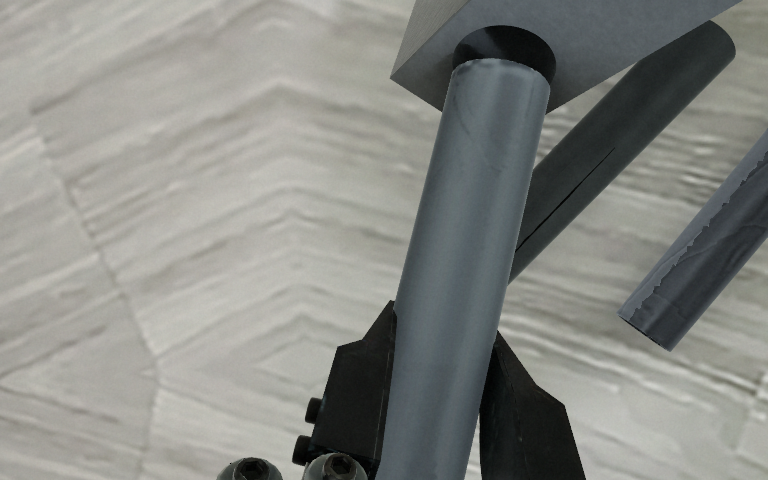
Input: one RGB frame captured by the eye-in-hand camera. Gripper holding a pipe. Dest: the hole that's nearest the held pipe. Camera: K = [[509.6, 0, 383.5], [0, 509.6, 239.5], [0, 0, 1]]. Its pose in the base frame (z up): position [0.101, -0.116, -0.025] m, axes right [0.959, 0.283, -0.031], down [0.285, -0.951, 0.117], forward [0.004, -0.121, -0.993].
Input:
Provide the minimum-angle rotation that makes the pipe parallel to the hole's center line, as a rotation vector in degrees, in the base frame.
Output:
[-16, -1, -2]
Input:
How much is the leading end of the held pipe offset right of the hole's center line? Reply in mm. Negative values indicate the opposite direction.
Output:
0
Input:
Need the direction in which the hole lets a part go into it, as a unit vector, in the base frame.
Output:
[0.00, 0.86, -0.50]
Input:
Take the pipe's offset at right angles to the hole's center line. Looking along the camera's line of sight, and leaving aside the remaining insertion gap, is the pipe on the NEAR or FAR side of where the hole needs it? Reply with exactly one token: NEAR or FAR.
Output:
FAR
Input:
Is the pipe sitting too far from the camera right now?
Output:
Yes
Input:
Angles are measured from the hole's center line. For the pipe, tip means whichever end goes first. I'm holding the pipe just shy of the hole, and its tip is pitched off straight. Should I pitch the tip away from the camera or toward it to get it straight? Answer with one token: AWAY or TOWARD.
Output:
AWAY
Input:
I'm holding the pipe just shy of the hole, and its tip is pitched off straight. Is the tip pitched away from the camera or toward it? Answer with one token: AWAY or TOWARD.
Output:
TOWARD
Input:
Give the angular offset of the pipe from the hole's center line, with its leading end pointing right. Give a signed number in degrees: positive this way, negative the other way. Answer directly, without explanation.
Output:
+1
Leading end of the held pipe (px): (500,84)
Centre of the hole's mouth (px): (502,67)
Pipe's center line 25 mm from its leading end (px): (480,166)
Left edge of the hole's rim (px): (452,58)
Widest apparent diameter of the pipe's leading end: 100 px
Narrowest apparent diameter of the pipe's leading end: 47 px
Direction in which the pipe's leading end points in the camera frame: [0.25, -0.96, 0.14]
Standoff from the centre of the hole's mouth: 5 mm
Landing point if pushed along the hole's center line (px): (502,71)
